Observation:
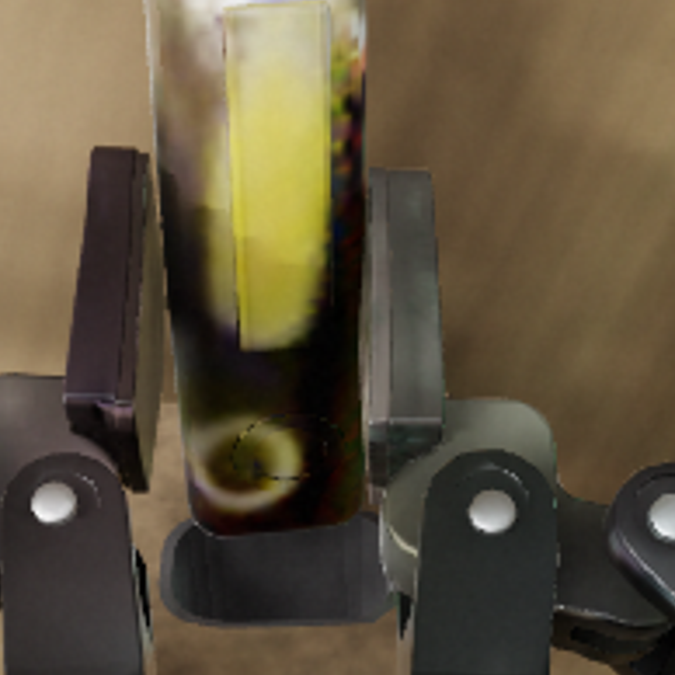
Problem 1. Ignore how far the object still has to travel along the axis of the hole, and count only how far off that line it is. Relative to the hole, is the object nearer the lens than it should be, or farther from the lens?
Farther
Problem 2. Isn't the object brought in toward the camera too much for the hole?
No
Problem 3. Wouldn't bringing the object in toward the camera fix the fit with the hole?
Yes
